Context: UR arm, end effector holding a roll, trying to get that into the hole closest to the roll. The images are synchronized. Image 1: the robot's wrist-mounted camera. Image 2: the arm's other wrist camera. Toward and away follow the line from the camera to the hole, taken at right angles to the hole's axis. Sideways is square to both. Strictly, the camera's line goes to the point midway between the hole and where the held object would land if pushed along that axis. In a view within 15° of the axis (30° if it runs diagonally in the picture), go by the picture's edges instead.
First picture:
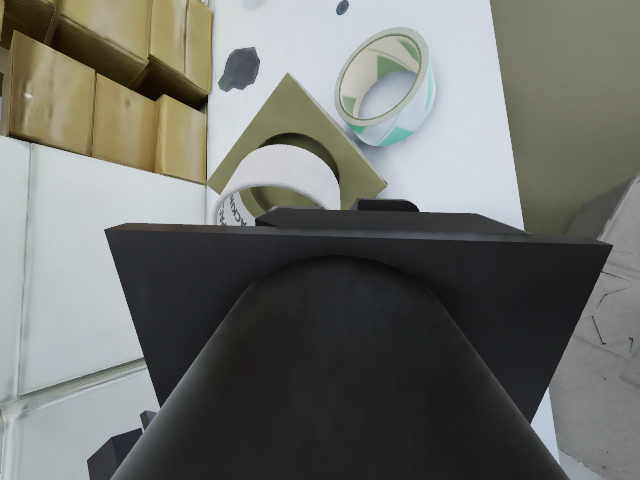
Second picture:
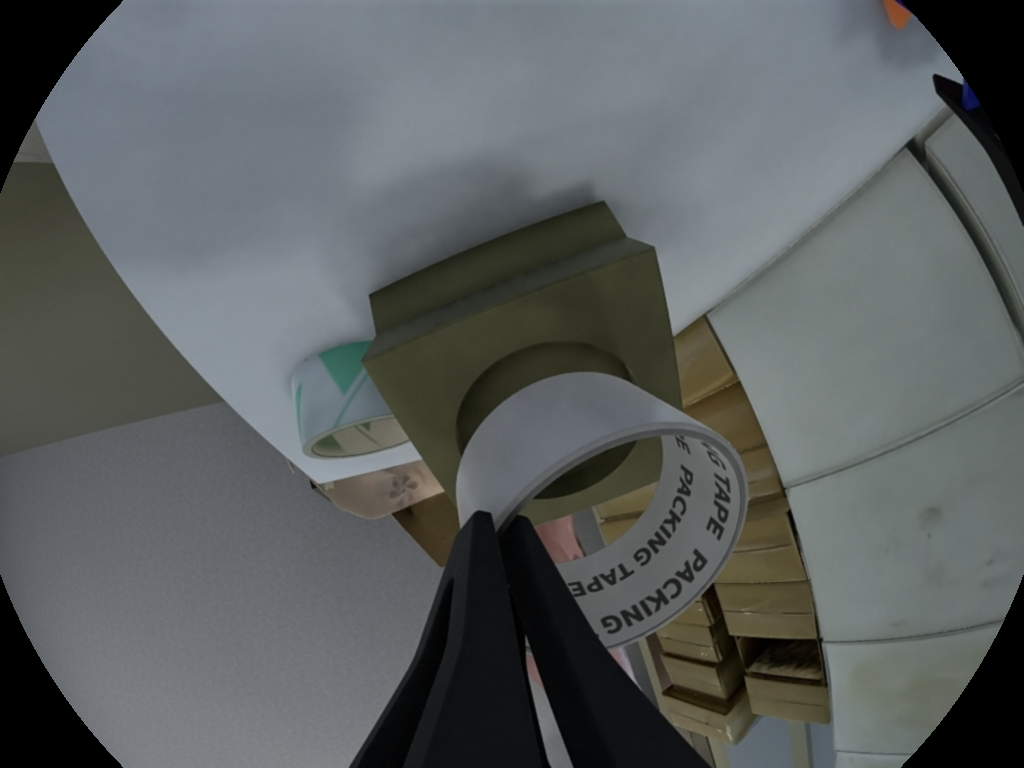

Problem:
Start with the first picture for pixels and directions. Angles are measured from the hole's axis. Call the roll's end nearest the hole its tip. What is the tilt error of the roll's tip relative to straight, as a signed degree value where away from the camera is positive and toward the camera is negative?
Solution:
-12.5°
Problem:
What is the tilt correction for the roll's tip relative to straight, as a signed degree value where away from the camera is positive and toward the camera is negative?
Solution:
+12.5°
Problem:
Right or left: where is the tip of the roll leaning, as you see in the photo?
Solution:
left
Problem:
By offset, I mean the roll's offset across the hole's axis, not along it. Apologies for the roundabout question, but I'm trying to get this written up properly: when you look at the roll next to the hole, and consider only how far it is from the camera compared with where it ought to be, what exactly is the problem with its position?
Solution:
It's too far from the camera
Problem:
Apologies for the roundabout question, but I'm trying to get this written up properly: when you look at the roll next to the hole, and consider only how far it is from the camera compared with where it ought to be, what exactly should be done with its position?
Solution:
Move it closer to the camera
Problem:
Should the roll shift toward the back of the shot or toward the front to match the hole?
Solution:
Toward the front
